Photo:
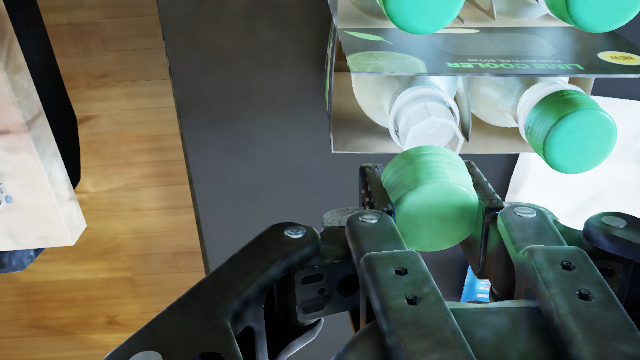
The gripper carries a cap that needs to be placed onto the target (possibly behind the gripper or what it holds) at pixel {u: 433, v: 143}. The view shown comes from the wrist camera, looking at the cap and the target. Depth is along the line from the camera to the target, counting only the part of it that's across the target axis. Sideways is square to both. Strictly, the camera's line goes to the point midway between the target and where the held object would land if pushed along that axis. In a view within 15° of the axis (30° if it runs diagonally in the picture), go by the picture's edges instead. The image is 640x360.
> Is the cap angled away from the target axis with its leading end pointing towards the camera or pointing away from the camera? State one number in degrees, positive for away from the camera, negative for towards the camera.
-6

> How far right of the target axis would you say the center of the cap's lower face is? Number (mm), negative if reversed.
-7.3

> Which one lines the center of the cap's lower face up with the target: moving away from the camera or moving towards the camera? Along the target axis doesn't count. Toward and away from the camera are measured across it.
Away

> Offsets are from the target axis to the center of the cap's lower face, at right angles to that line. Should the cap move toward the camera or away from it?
away

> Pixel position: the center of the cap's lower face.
(423, 182)

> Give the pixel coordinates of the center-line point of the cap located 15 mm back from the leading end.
(432, 214)

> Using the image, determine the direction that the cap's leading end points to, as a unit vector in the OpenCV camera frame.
[-0.01, -0.58, 0.81]

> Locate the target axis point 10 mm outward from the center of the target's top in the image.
(439, 157)

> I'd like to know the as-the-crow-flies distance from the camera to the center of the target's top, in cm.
18.6 cm

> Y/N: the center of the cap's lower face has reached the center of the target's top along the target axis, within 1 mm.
No

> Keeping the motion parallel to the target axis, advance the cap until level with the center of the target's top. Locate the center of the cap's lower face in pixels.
(409, 141)

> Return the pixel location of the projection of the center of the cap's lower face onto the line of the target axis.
(451, 184)
